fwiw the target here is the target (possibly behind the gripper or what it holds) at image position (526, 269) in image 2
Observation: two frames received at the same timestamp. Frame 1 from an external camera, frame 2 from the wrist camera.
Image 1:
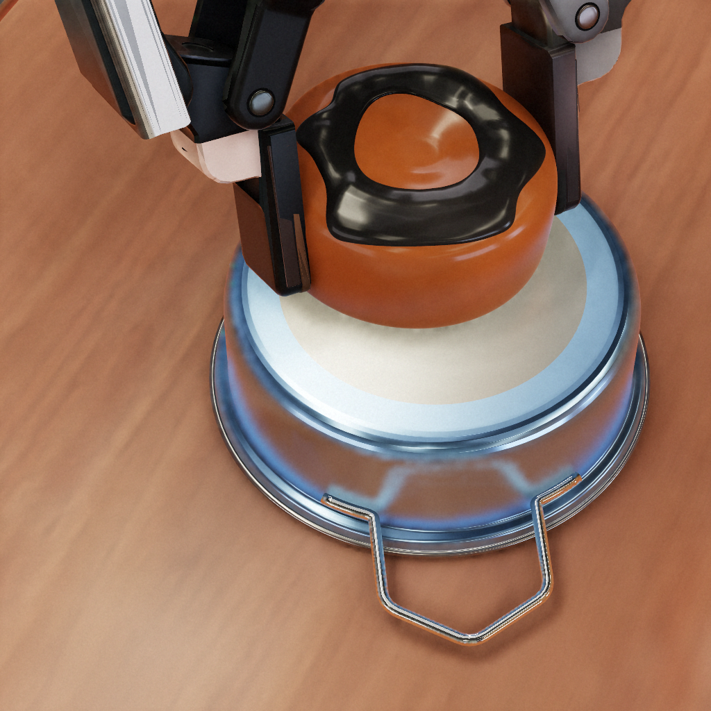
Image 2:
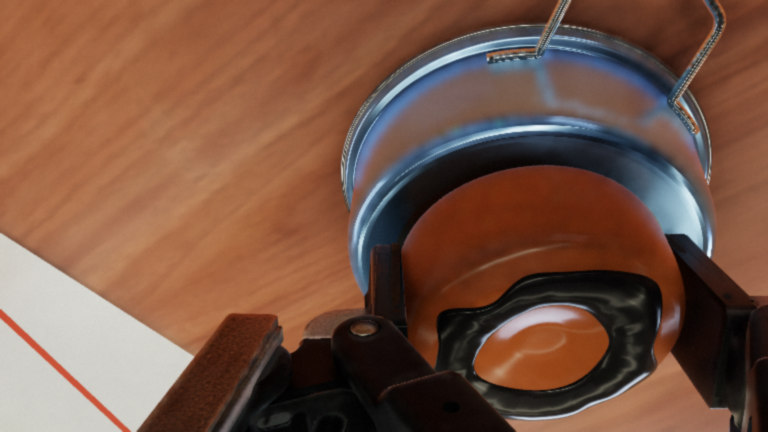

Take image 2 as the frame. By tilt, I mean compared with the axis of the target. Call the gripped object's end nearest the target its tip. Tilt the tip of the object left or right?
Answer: Right
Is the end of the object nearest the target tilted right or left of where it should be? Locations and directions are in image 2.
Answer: left
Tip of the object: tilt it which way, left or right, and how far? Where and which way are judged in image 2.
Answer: 6° to the right
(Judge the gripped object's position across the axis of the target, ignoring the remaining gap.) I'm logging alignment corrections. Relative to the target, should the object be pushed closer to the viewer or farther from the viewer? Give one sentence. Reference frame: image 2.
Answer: It should be pushed farther from the viewer.
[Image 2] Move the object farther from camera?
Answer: Yes
